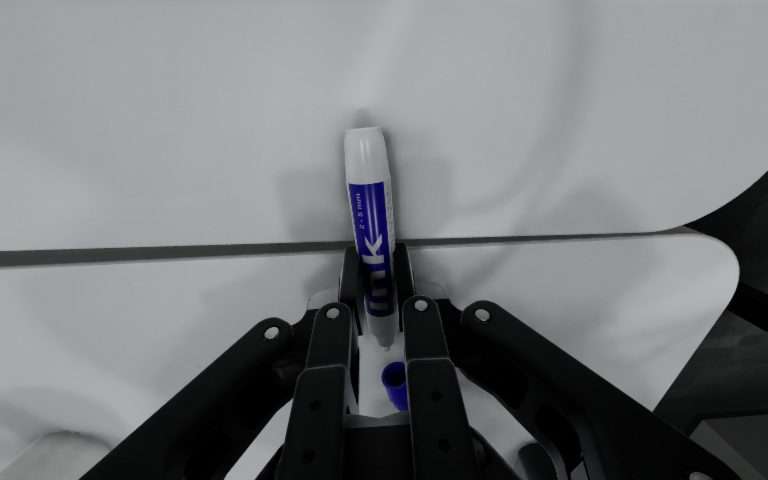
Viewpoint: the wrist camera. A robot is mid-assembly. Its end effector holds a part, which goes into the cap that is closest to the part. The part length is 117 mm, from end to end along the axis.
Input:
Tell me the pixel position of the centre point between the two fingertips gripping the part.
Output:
(378, 260)

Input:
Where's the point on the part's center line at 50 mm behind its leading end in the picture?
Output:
(379, 277)

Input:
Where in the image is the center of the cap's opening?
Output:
(395, 374)

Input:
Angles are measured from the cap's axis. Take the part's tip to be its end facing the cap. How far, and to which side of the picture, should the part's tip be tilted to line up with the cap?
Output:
9° to the right

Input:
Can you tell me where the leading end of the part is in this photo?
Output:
(386, 348)

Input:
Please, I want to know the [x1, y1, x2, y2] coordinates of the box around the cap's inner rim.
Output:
[384, 363, 407, 386]

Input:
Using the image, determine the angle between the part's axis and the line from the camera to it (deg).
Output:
40°

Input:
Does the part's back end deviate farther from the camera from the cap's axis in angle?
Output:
no

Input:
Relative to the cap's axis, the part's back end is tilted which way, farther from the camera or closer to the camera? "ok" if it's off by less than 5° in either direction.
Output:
ok

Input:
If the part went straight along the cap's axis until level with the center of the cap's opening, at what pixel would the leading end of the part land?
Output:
(395, 375)

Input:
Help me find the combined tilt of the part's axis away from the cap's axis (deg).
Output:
9°
